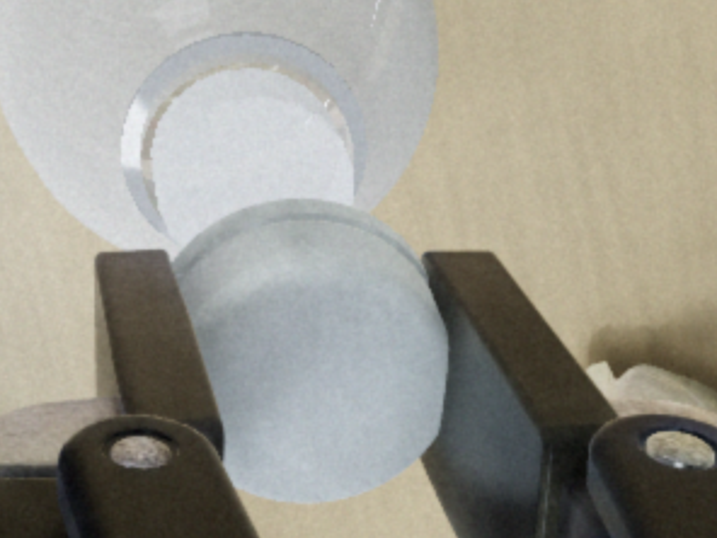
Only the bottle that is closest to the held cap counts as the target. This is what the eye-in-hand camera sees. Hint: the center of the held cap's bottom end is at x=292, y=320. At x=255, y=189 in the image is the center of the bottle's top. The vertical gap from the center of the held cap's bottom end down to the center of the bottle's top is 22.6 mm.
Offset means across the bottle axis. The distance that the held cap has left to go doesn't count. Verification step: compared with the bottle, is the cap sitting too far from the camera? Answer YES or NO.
YES
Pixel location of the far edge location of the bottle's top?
x=281, y=276
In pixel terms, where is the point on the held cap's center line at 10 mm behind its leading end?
x=310, y=382
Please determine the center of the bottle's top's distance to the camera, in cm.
19.2 cm
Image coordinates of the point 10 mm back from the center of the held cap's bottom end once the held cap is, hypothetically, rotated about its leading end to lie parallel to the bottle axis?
x=308, y=373
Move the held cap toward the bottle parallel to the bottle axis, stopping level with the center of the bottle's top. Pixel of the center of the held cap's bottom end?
x=262, y=220
